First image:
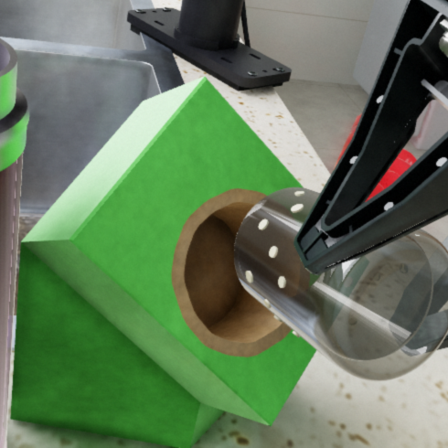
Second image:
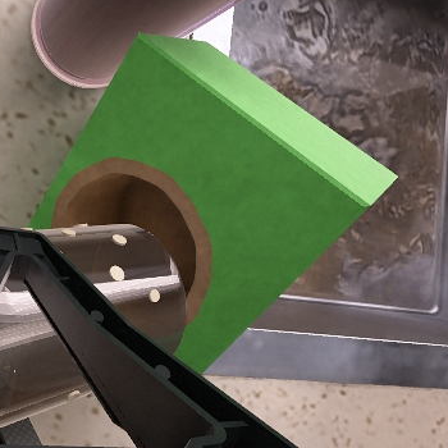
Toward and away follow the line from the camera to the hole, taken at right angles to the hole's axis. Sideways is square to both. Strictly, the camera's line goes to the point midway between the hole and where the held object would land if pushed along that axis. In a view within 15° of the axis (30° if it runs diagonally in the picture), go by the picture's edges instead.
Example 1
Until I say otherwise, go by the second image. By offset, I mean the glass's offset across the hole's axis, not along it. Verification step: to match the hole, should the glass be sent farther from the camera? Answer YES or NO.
YES
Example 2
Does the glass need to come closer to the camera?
No.
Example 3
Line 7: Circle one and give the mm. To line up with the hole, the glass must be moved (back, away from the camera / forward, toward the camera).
Back, away from the camera, 3.3 mm
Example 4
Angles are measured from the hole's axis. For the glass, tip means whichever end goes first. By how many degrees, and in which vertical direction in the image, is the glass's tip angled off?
13.2° down
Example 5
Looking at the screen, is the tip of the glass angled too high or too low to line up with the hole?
Too low
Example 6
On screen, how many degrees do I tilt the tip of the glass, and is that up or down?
13.2°, up
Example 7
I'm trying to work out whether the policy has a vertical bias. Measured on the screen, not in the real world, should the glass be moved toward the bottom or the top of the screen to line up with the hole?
Top
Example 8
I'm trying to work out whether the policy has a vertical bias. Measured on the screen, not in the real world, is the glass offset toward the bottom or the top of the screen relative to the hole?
Bottom
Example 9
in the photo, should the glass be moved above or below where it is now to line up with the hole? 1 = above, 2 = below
1
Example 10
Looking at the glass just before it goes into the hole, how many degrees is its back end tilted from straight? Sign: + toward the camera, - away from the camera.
-12.7°
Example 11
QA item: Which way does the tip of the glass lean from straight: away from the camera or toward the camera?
The tip leans 12.7° toward the camera.
